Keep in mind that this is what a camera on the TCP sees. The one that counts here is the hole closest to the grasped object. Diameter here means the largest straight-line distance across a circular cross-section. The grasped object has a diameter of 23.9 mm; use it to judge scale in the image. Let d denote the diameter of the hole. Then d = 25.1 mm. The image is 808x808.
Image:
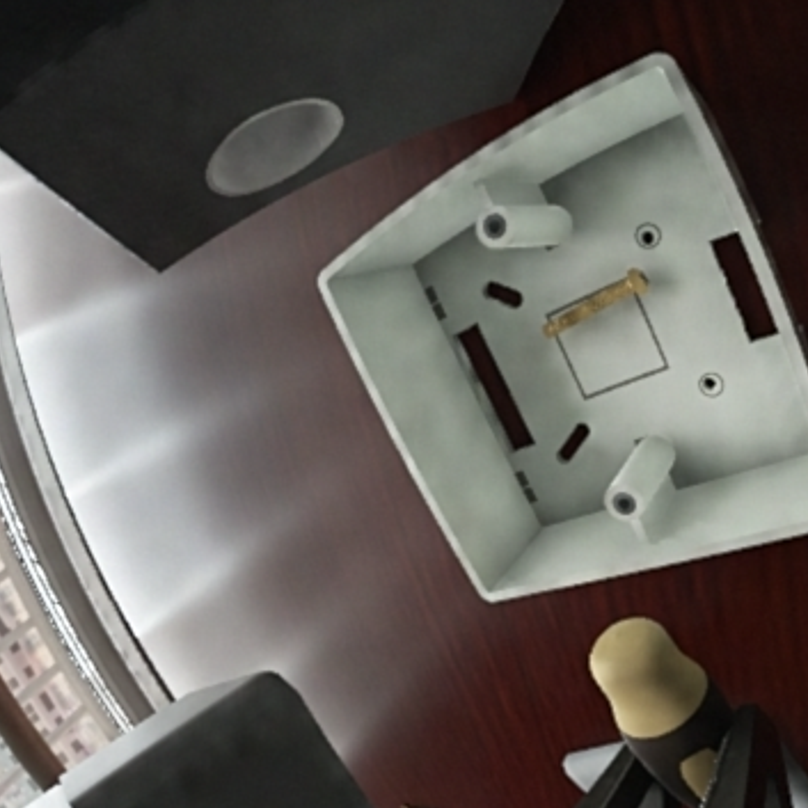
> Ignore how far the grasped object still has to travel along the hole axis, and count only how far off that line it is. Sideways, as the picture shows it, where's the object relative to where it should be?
Too far right

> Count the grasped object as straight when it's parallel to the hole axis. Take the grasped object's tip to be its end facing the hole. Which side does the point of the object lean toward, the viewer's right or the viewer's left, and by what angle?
The viewer's left, 4°

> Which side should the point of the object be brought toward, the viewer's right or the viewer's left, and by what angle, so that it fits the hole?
The viewer's right, 4°

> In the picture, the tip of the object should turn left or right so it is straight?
right

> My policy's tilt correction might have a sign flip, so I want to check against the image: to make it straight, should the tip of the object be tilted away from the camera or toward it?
The tip should be tilted away from the camera.

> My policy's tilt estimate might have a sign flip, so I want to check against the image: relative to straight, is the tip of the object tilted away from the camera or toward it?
The tip is tilted toward the camera.

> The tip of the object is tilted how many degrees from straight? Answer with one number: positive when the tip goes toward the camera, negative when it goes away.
+3°
